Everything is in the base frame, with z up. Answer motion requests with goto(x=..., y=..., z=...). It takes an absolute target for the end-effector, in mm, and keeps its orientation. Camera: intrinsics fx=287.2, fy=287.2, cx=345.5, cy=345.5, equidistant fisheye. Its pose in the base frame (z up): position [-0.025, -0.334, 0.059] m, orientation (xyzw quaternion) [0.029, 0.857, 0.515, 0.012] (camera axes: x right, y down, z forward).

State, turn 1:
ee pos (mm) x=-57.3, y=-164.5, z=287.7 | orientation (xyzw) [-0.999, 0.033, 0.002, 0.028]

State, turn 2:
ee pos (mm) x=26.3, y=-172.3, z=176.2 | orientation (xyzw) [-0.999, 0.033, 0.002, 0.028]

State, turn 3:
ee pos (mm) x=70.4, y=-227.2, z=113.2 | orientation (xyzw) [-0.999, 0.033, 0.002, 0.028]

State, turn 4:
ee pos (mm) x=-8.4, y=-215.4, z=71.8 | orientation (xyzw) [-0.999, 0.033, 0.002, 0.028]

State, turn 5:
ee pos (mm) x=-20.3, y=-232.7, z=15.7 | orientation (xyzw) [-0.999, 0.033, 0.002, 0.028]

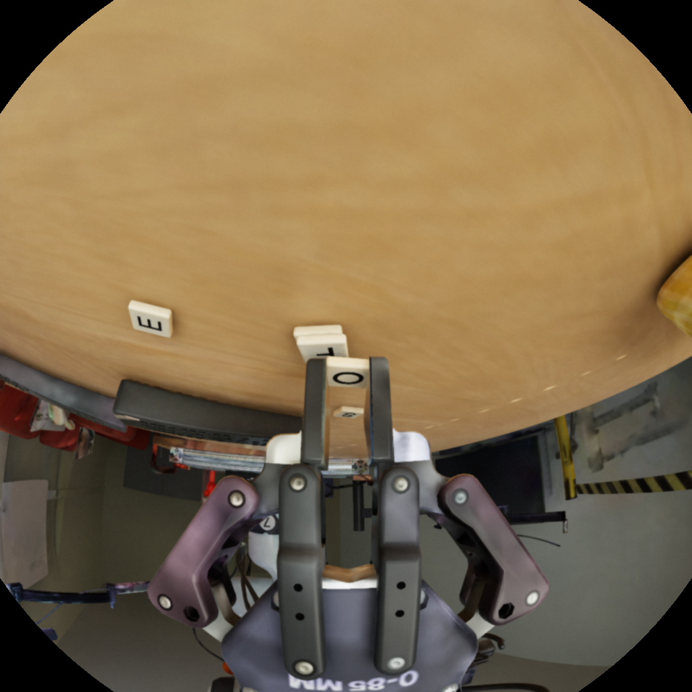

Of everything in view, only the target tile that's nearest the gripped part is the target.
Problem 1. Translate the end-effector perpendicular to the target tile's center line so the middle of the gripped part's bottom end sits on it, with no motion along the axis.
goto(x=-10.8, y=-233.3, z=15.7)

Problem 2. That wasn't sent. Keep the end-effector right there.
goto(x=-20.3, y=-232.7, z=15.7)

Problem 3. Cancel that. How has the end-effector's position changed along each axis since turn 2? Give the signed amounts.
x=-46.6, y=-60.4, z=-160.5
